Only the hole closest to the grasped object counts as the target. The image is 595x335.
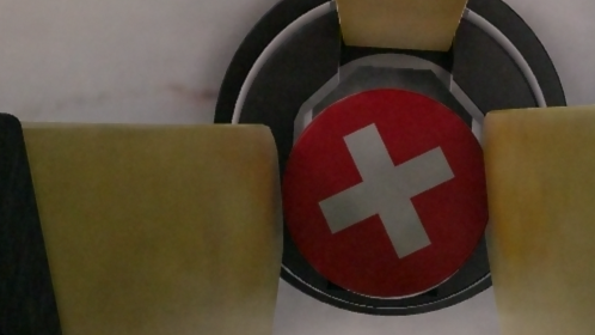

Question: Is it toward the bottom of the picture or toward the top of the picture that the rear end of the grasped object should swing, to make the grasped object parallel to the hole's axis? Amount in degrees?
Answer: Down, 20°
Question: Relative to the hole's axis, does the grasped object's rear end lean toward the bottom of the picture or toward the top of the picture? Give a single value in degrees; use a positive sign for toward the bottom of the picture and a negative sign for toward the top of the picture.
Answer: -20
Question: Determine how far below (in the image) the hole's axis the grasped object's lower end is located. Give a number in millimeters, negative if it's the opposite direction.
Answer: 0.0
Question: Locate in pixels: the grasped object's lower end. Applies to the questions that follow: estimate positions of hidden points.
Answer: [388, 199]
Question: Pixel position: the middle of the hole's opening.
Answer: [389, 171]
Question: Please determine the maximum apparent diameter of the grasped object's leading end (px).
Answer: 195 px
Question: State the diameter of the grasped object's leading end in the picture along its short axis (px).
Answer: 193 px
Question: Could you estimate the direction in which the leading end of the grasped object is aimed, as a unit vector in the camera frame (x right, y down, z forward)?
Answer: [0.05, 0.22, 0.97]
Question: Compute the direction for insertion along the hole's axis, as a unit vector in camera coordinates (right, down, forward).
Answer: [0.03, -0.12, 0.99]
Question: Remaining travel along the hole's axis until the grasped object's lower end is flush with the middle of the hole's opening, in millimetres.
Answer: Can't tell exactly from nearly end-on: about 15 to 28 mm. A side view would help.
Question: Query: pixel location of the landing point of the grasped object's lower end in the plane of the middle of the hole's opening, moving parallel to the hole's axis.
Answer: [389, 171]
